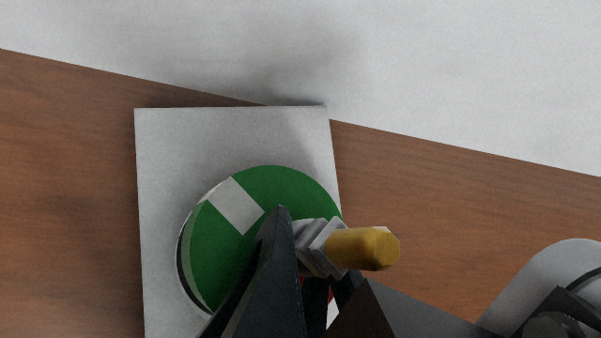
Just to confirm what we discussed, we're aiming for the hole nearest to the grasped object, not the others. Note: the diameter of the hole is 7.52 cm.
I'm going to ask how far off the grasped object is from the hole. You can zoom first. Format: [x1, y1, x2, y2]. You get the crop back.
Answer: [80, 28, 390, 338]
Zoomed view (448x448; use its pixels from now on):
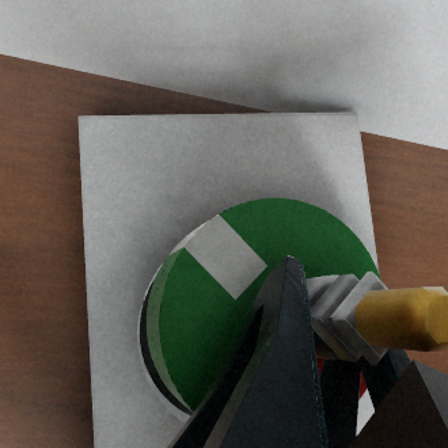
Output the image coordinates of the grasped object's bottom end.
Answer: (254, 315)
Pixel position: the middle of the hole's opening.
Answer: (248, 326)
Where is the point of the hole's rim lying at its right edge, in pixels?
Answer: (347, 325)
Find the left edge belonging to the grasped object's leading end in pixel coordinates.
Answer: (146, 315)
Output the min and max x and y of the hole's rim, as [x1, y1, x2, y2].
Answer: [138, 223, 347, 438]
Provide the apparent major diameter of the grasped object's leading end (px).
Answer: 214 px
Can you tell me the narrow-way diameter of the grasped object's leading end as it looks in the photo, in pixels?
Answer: 200 px
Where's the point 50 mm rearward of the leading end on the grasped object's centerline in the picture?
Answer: (313, 316)
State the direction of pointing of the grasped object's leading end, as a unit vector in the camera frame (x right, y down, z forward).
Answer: [-0.41, 0.18, 0.89]
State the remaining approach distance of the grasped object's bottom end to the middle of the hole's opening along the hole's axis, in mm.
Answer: Hard to tell when looking along the axis: roughly 0 to 13 mm. A side view would help.
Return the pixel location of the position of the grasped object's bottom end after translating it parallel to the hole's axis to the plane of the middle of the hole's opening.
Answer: (250, 315)
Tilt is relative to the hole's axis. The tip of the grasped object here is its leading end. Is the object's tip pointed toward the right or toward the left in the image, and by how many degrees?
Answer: Toward the left, 8°
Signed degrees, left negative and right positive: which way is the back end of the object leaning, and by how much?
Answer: +8°
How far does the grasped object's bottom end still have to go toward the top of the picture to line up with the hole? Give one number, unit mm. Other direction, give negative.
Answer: -4.0
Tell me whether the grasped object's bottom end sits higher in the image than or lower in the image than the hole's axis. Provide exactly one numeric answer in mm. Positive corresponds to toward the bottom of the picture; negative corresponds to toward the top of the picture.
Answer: -4.0
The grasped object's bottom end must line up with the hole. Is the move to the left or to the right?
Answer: left
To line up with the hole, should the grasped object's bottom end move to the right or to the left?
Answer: left
